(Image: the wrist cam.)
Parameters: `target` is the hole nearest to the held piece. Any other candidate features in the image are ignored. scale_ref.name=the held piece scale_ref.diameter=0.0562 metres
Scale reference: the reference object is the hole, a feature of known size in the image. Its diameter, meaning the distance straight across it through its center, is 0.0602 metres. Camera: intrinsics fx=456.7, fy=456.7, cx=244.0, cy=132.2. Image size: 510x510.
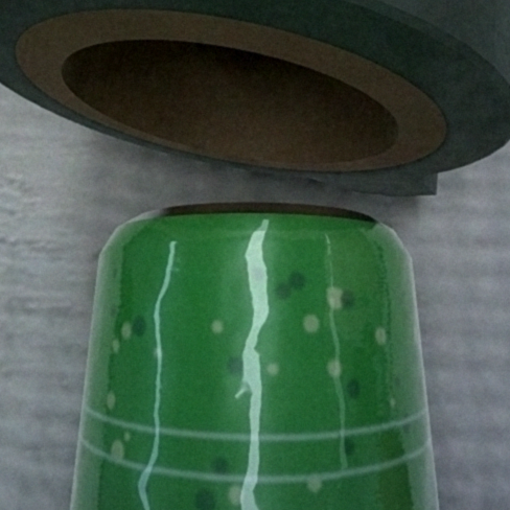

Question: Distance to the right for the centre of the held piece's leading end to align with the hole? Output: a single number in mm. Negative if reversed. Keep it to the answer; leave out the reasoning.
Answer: -8.3
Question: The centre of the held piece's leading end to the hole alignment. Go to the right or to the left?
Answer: Left
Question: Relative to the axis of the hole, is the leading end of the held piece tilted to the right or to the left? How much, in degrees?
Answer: 9 degrees left
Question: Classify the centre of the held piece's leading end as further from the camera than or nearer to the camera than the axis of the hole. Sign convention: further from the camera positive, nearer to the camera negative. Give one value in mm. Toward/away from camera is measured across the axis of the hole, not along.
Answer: 8.7
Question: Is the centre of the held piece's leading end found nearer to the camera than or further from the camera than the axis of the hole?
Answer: Further
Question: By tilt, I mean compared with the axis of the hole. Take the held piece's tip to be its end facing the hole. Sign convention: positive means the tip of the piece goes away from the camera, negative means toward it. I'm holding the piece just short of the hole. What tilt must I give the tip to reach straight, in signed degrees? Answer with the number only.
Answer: -4
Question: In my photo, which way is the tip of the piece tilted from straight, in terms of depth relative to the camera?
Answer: Away from the camera
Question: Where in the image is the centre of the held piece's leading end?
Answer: (254, 224)
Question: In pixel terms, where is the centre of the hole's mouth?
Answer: (229, 119)
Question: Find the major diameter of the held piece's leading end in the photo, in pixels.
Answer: 264
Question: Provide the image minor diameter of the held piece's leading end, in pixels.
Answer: 41
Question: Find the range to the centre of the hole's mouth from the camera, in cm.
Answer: 8.5 cm
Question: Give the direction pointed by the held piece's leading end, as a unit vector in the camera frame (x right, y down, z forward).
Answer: [0.01, -0.94, 0.34]
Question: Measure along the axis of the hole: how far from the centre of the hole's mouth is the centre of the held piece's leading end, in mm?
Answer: 17.4 mm
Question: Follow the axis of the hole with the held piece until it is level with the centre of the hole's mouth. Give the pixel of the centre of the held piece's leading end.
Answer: (268, 139)
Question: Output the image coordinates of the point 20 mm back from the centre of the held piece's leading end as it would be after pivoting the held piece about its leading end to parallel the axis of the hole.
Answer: (235, 334)
